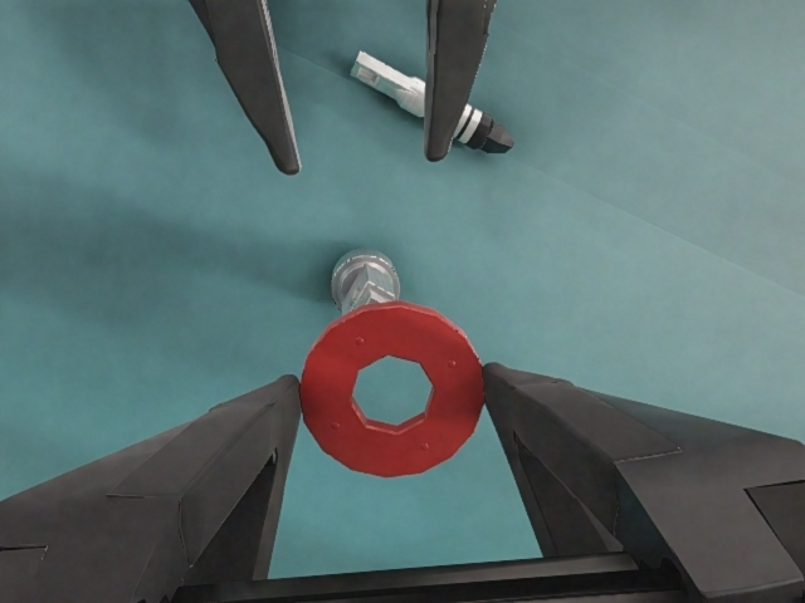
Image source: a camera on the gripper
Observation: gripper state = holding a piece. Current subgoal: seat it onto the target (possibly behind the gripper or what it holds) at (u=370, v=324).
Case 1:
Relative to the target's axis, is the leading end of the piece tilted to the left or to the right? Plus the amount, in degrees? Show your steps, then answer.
Leading end at (392, 387)
10 mm back along its center line: (393, 404)
If it were straight, that would be at (395, 403)
The difference has a component of 1.7 px to the left
At about 4.43 px/mm, that's 1.7 / 4.43 = 0.4 mm
Its back end leans asin(0.4 / 10) = 2° that way, so its leading end points to the right
=> right, 2°
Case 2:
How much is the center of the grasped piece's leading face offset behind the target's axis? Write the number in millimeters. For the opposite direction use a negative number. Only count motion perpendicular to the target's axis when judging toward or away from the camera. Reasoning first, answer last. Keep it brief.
Leading end at (392, 387), target at (370, 324)
Gap along the axis ≈ 16.0 mm
Pushed straight on, it lands at (388, 365)
Its miss has a component of 43.2 px away from the viewer
Scale that way ≈ 3.67 px/mm
Offset = 43.2 / 3.67 = 11.8 mm
=> 11.8
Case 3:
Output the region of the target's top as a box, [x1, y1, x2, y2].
[344, 295, 396, 352]
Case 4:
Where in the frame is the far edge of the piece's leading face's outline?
(404, 467)
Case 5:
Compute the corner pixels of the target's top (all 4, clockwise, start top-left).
(370, 295), (396, 309), (369, 352), (344, 338)
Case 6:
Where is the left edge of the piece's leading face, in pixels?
(301, 400)
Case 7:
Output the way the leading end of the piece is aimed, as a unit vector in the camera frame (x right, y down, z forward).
[-0.05, -0.28, 0.96]
